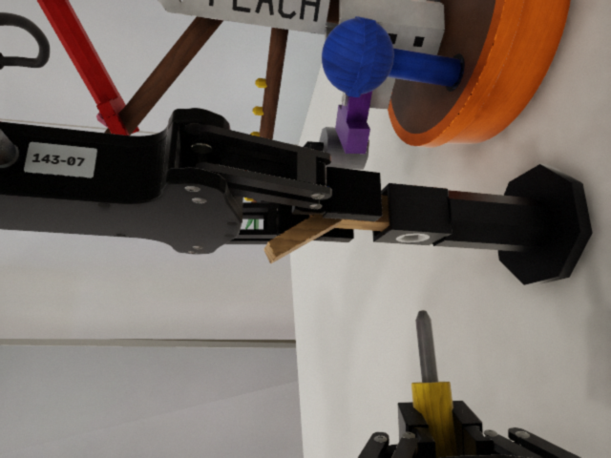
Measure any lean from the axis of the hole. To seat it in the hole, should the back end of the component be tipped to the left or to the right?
left
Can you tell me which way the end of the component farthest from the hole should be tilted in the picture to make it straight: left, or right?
Left
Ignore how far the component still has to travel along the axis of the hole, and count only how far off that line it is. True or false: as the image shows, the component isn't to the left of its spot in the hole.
True
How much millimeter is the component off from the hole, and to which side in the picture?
1.8 mm to the right
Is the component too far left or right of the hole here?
right
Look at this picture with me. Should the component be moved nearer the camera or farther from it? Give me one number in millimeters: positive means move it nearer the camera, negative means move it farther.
+5.9 mm
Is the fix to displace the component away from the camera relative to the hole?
No
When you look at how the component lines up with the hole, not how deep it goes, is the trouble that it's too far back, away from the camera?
Yes
